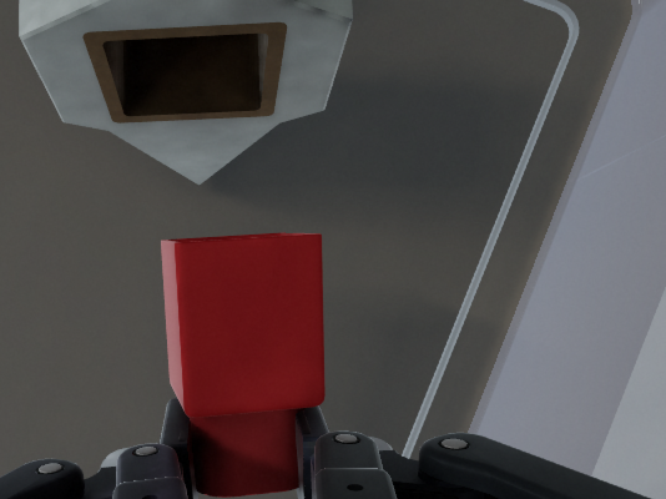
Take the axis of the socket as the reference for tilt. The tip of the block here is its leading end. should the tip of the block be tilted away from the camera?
yes
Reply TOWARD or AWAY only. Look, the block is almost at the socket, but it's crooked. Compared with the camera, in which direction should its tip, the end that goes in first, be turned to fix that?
AWAY
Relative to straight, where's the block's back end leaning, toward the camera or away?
It's leaning away from the camera.
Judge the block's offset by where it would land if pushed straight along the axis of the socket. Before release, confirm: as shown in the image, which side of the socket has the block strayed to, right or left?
Right
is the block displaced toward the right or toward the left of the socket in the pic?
toward the right
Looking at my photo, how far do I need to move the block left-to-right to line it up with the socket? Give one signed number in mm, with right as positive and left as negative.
-9.8 mm
